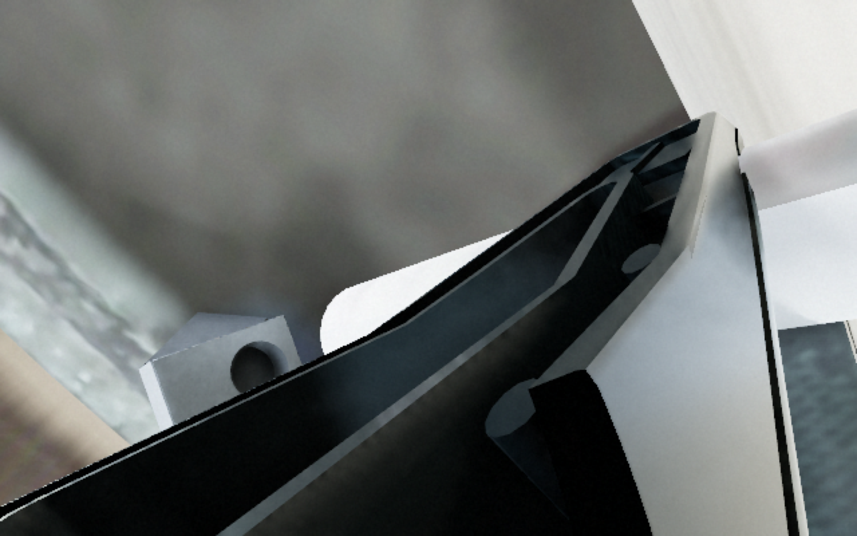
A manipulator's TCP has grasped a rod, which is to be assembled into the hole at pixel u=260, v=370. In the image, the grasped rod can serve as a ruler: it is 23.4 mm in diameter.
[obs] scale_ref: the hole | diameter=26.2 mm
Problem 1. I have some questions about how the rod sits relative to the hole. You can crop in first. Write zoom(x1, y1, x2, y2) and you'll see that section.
zoom(50, 156, 430, 536)
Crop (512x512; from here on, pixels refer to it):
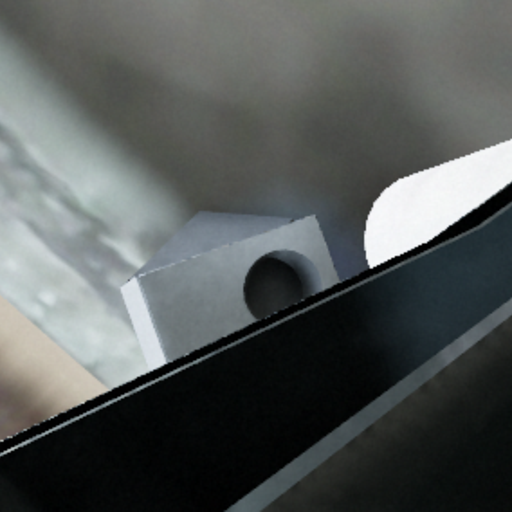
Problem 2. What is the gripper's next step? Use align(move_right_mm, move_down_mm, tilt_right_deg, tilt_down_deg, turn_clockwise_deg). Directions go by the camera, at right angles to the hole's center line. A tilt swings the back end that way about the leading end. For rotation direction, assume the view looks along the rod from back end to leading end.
align(16.8, -5.6, 3, -3, 0)
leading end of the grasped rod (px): (429, 241)
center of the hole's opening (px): (283, 288)
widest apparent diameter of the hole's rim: 80 px
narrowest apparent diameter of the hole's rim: 78 px
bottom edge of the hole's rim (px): (280, 329)
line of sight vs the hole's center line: 16.5°
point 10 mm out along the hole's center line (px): (292, 286)
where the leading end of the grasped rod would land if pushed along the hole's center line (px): (230, 303)
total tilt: 3.6°
